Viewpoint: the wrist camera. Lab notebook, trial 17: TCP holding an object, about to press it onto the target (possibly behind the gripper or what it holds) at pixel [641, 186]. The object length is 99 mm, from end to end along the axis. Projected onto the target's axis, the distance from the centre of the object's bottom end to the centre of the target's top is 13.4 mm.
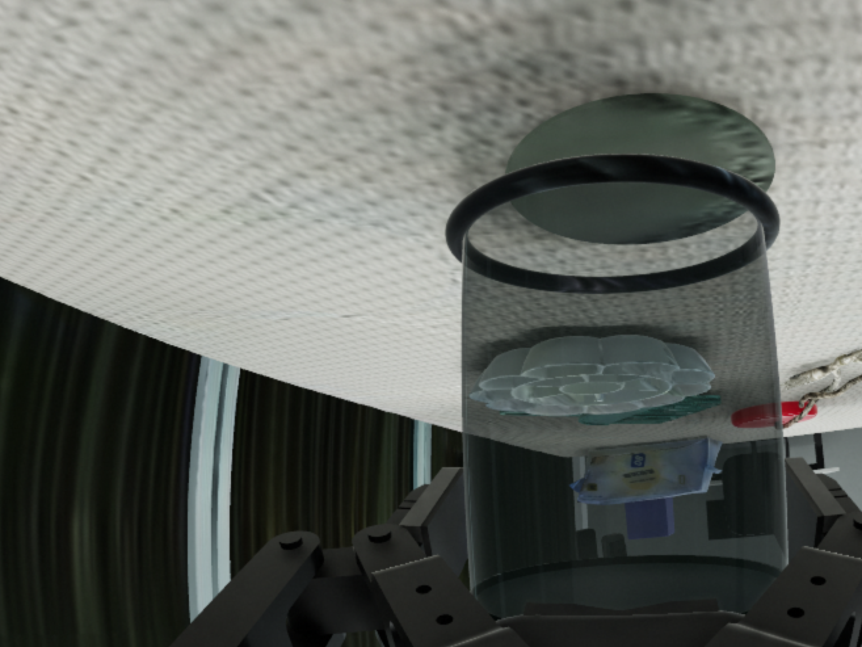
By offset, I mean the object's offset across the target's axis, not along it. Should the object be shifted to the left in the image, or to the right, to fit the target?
It should be shifted to the right.
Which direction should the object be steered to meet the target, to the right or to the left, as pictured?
It should be steered to the right.
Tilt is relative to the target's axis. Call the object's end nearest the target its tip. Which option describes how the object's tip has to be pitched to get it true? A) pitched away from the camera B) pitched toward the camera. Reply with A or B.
A
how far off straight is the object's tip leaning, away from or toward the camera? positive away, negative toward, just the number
-5°
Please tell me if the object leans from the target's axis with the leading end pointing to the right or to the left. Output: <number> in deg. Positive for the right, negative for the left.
1
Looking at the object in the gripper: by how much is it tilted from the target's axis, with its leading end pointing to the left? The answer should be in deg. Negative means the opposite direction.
-1
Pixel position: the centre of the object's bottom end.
[611, 229]
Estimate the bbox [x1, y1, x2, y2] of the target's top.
[504, 99, 776, 245]
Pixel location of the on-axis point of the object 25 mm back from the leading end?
[615, 317]
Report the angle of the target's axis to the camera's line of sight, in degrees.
58
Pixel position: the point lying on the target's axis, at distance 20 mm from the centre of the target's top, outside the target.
[646, 248]
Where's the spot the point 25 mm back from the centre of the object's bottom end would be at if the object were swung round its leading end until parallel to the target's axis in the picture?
[616, 314]
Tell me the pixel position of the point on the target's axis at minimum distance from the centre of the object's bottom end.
[645, 227]
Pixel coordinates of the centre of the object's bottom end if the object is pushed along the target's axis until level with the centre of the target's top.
[609, 188]
